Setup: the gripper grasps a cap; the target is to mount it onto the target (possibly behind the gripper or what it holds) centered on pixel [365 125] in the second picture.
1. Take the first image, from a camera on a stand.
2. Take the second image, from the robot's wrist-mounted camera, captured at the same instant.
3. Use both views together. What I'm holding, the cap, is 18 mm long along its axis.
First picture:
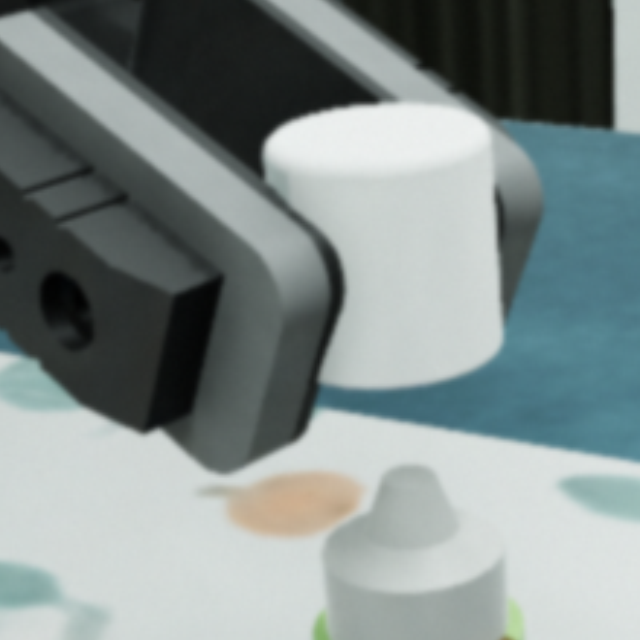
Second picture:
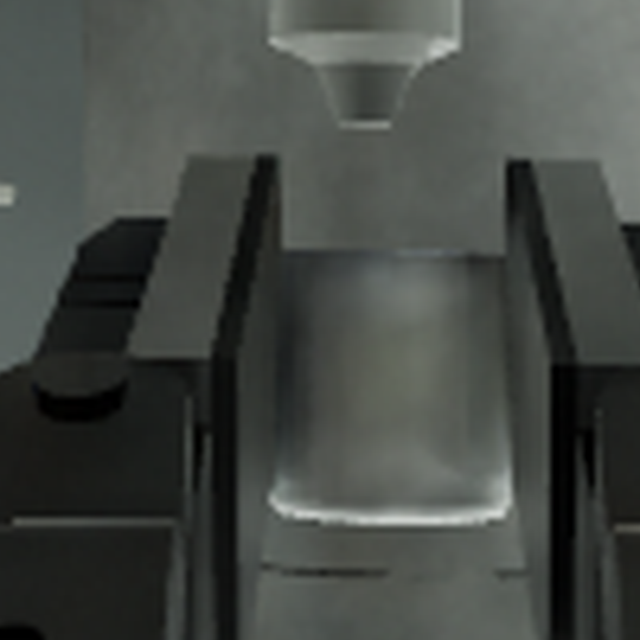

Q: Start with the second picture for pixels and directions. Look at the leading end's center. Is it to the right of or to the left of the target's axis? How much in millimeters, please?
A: right, 2.1 mm
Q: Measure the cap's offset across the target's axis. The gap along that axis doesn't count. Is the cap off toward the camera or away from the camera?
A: toward the camera
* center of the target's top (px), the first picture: (408, 476)
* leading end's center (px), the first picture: (393, 348)
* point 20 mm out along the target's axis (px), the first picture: (395, 245)
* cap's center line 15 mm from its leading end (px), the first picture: (379, 170)
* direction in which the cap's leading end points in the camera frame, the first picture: [0.06, 0.93, 0.35]
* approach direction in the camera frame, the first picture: [0.05, 0.93, 0.37]
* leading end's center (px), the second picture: (391, 254)
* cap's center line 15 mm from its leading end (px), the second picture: (390, 464)
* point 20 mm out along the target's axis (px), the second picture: (363, 391)
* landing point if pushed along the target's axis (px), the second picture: (391, 122)
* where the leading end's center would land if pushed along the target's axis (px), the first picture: (399, 458)
